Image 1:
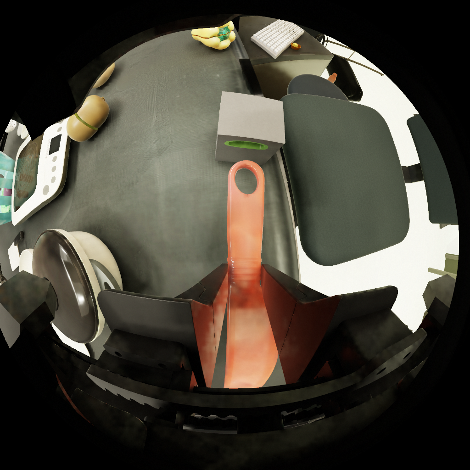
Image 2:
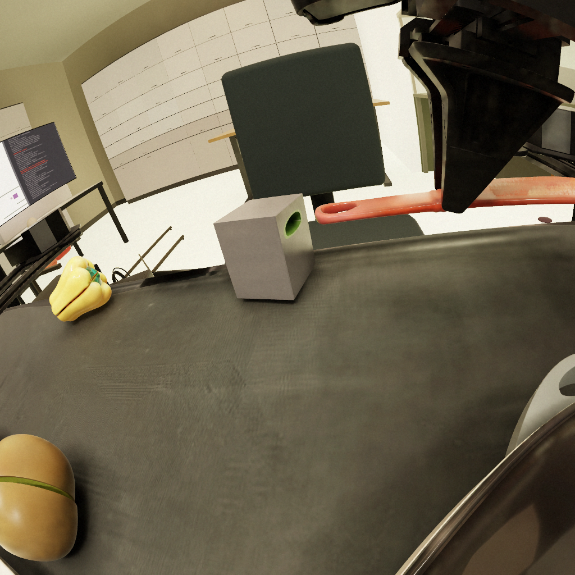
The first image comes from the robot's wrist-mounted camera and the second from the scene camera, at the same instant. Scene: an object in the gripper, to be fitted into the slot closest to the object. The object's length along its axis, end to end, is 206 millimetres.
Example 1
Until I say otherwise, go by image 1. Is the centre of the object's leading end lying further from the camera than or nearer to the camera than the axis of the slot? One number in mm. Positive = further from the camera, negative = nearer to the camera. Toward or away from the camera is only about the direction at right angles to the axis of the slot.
-3.8
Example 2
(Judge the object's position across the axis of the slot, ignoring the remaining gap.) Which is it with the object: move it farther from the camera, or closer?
Move it farther from the camera, 3.8 mm.
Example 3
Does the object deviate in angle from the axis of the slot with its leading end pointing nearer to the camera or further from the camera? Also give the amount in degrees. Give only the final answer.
further, 4 degrees
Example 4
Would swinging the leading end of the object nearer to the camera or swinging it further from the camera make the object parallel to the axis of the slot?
nearer
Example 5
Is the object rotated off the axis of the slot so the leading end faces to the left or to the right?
left
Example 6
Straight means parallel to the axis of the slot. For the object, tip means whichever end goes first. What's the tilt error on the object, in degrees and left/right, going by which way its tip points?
3° left
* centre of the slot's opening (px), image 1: (246, 144)
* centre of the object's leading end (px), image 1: (246, 161)
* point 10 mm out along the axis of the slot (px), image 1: (246, 157)
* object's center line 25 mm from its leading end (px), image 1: (247, 196)
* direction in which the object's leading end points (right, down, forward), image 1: [0.00, -1.00, 0.01]
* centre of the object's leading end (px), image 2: (315, 215)
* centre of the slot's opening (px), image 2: (293, 223)
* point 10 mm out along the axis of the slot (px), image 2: (309, 221)
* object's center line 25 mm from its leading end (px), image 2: (359, 208)
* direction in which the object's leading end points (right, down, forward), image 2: [-0.91, 0.08, 0.41]
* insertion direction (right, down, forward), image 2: [-0.91, -0.01, 0.40]
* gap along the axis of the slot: 14.6 mm
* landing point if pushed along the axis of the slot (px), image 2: (291, 217)
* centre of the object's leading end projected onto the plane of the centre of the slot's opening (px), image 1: (247, 142)
